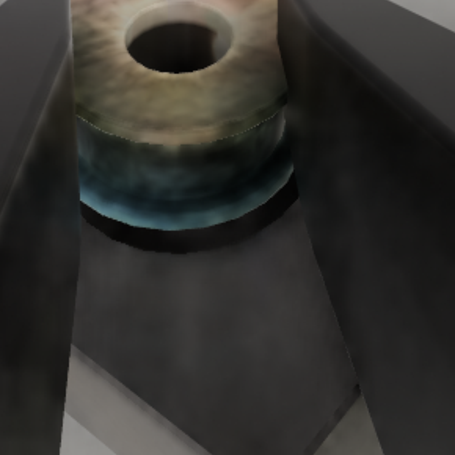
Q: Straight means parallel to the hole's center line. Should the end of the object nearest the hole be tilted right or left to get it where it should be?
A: right

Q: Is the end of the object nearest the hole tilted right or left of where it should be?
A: left

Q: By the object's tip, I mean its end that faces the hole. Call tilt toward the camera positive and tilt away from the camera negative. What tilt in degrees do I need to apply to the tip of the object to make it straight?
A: -5°

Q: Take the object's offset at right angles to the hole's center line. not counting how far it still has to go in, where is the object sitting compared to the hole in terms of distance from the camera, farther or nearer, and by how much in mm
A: nearer, 3 mm

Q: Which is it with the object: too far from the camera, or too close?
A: Too close to the camera, 3 mm.

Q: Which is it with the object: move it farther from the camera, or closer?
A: Move it farther from the camera, 3 mm.

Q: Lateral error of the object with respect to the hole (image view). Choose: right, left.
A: Left

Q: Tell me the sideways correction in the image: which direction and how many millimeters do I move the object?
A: Right, 1 mm
